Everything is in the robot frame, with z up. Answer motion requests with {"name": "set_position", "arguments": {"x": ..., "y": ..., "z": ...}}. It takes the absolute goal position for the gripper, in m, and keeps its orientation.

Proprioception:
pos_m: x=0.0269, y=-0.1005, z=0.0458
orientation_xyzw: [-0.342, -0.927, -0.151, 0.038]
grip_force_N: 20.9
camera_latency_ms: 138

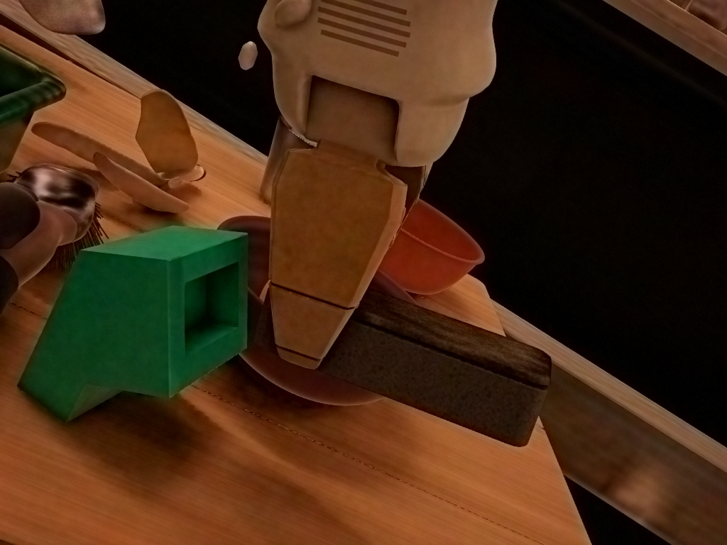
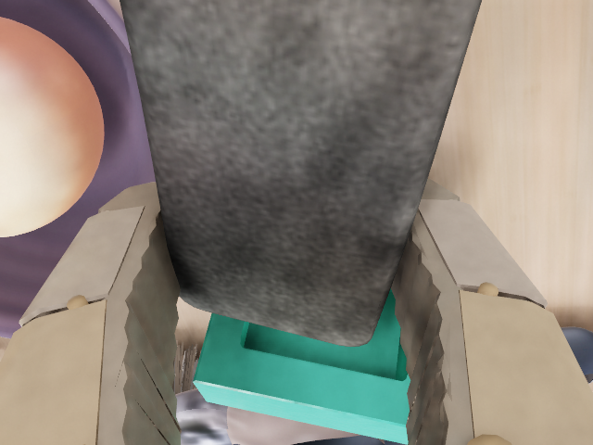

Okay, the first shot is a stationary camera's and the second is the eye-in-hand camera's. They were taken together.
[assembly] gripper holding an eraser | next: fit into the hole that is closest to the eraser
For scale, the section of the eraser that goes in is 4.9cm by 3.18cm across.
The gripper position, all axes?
x=0.0269, y=-0.1005, z=0.0458
